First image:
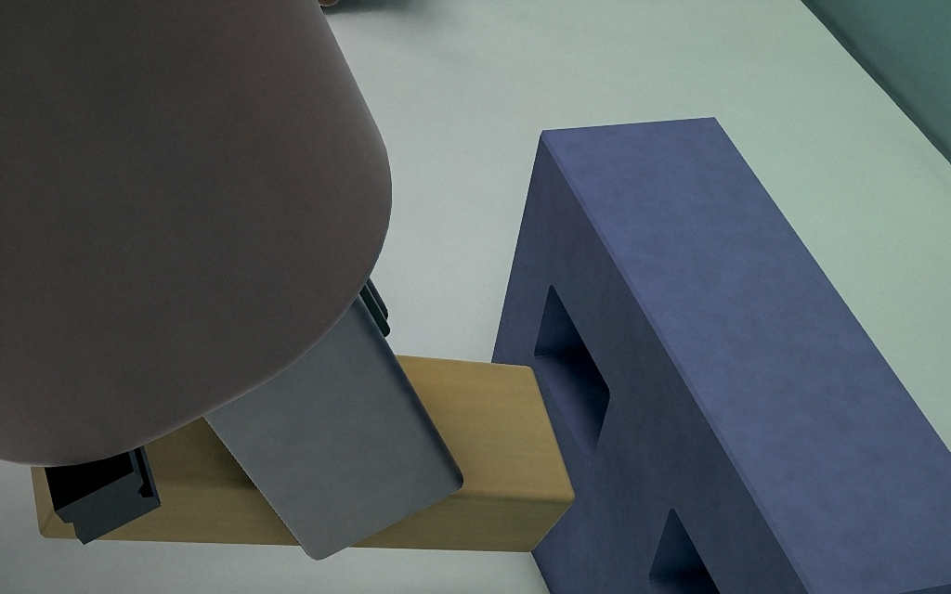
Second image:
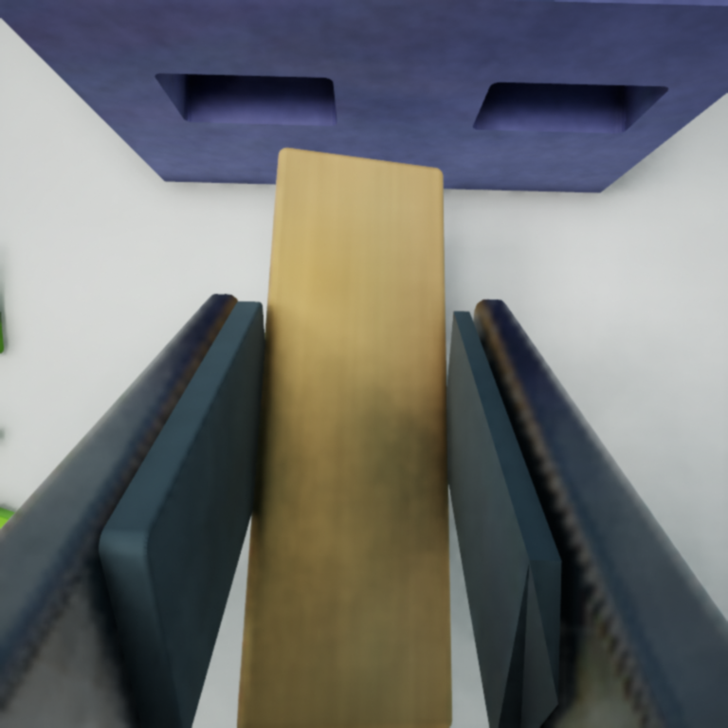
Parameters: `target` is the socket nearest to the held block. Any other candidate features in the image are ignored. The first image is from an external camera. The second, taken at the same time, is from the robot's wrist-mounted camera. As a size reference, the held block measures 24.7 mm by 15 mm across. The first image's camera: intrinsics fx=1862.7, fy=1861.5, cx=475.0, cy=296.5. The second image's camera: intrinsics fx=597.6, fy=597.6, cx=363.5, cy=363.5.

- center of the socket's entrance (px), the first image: (570, 373)
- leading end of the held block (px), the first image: (533, 458)
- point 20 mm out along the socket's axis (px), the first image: (451, 388)
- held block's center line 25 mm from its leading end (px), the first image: (385, 450)
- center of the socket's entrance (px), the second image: (252, 101)
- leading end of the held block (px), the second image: (355, 183)
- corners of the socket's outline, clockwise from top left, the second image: (152, 73), (332, 77), (337, 126), (185, 122)
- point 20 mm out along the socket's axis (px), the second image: (248, 227)
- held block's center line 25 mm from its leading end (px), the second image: (350, 332)
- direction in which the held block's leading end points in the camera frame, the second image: [0.02, -0.96, 0.28]
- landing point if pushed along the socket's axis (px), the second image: (357, 104)
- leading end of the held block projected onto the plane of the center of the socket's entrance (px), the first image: (609, 448)

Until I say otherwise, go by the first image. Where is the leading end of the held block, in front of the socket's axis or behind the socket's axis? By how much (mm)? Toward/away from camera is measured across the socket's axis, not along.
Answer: 11.2 mm in front

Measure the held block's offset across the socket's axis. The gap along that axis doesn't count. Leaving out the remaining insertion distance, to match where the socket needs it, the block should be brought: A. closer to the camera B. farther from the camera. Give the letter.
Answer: B

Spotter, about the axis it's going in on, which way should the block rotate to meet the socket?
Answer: Counterclockwise

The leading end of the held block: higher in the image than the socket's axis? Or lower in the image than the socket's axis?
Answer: lower

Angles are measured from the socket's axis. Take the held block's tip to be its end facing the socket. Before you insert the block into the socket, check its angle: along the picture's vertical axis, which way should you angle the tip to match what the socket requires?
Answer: Up

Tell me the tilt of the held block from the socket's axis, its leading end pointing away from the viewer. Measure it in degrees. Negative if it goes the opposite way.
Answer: 11

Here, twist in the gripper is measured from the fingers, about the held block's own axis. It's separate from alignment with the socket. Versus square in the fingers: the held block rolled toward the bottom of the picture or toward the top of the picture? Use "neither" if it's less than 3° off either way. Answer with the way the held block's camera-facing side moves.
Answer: down
